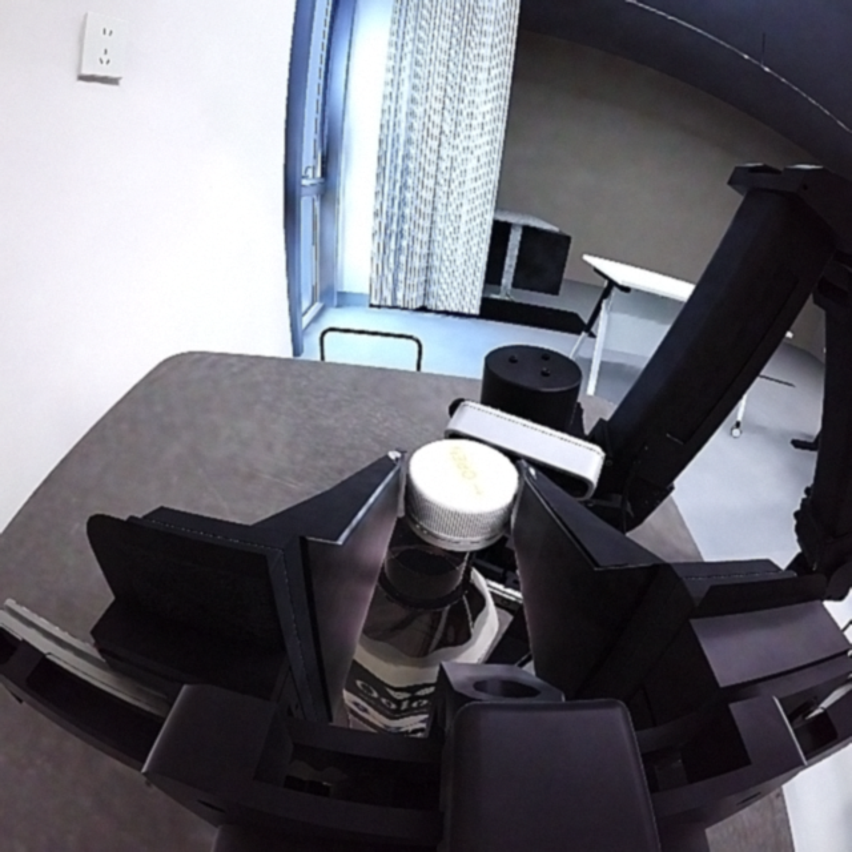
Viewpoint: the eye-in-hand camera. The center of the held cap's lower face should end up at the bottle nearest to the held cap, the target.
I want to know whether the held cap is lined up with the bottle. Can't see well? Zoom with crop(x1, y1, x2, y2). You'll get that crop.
crop(350, 400, 560, 610)
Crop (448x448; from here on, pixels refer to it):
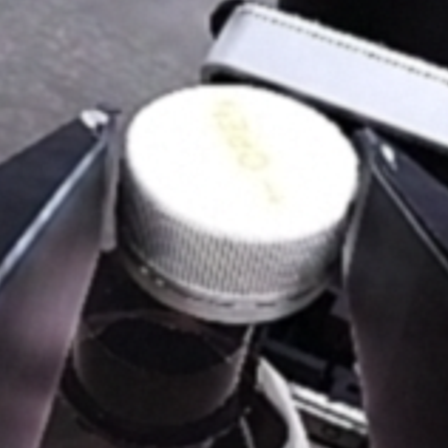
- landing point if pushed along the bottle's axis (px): [215, 283]
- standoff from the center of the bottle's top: 9 mm
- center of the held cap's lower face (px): [226, 238]
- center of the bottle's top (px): [167, 300]
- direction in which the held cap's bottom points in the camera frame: [-0.10, 0.83, 0.54]
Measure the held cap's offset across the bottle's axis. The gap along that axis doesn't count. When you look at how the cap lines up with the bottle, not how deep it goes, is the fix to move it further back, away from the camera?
No
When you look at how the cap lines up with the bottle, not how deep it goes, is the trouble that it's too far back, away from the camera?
Yes
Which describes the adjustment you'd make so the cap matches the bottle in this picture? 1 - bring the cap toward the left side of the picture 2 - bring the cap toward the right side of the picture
1
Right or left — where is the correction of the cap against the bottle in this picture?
Left
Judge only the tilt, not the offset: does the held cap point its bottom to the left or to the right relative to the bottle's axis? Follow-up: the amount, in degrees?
right, 1 degree
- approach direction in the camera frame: [-0.11, 0.81, 0.57]
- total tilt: 2 degrees
